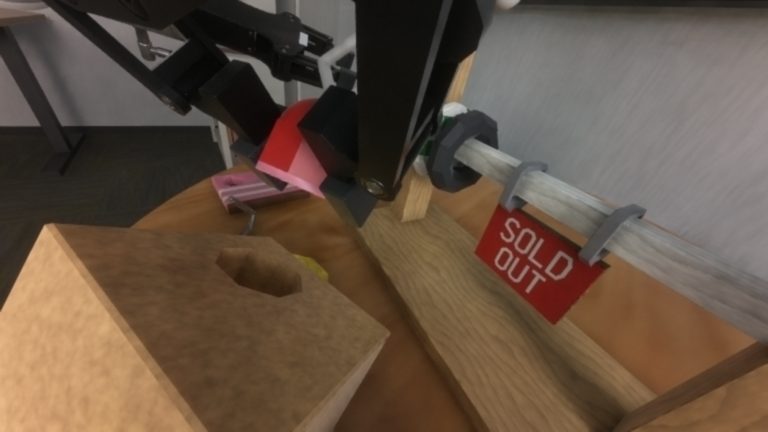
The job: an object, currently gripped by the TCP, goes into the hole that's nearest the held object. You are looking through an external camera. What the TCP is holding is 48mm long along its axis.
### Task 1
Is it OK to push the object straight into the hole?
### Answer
Not yet. Swing the object's rear end 4.7 degrees right and 6.0 degrees closer to the camera, pivoting on its leading end. Shift the object 2 mm right and 1 mm farther from the camera. Then slide it straight in.
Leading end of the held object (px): (298, 187)
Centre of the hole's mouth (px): (263, 269)
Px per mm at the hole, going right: 3.8
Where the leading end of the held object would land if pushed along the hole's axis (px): (253, 267)
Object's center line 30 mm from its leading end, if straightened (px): (354, 87)
